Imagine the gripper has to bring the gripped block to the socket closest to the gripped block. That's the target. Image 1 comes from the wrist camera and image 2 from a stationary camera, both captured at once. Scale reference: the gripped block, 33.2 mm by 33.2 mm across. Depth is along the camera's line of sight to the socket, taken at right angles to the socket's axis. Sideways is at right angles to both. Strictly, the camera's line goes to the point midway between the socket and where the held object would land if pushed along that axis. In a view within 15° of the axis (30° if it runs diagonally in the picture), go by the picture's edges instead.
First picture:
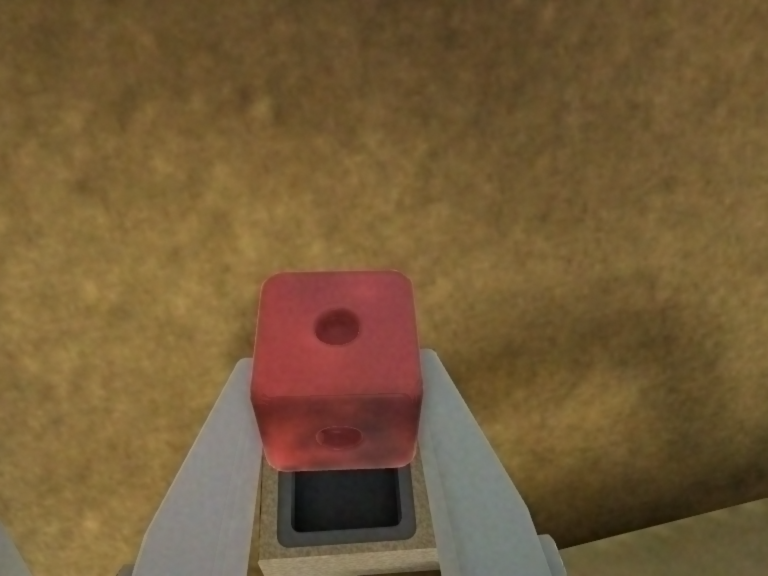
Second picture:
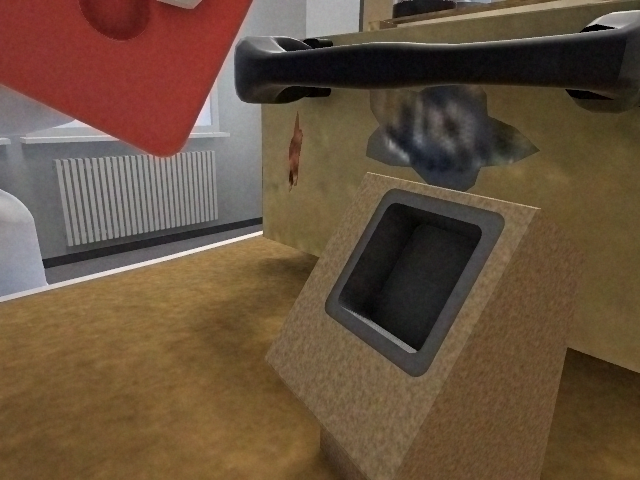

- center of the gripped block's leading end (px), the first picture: [341, 409]
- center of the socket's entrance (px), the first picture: [345, 474]
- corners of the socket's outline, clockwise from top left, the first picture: [292, 427], [393, 422], [402, 525], [290, 533]
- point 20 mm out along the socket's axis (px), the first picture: [344, 452]
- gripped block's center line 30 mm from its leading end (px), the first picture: [337, 334]
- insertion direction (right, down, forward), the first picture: [-0.04, 0.60, 0.80]
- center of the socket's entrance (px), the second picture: [402, 269]
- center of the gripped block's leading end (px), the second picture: [194, 74]
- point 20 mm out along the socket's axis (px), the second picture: [355, 240]
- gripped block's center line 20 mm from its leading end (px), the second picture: [81, 4]
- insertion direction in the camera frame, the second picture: [0.71, 0.41, 0.58]
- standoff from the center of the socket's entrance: 73.6 mm
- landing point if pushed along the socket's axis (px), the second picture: [420, 237]
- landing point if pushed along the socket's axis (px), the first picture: [344, 504]

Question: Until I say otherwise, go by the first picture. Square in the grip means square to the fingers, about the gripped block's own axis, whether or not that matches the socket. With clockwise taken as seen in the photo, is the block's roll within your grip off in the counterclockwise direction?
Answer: No

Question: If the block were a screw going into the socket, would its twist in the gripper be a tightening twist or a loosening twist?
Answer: It would be a tightening twist of 1.6 degrees.

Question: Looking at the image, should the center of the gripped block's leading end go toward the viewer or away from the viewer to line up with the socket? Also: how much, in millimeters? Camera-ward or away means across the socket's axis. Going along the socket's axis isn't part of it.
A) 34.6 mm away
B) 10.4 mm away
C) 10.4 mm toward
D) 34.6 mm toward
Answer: B

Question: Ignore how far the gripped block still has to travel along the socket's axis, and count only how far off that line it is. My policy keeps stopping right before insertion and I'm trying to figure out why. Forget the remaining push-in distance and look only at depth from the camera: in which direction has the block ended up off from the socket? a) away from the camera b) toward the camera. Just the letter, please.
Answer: b

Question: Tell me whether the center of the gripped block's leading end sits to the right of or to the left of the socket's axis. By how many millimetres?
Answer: left, 0.4 mm

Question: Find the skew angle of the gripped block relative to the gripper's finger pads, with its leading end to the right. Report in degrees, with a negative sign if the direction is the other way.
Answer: -0.1

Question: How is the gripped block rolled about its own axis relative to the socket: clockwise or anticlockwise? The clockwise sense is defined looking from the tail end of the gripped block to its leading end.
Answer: clockwise

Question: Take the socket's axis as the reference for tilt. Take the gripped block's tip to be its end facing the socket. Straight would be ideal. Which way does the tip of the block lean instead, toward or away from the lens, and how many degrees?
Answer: Toward the lens, 4.7°

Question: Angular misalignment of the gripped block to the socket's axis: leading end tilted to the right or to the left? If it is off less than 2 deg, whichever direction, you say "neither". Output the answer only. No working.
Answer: neither
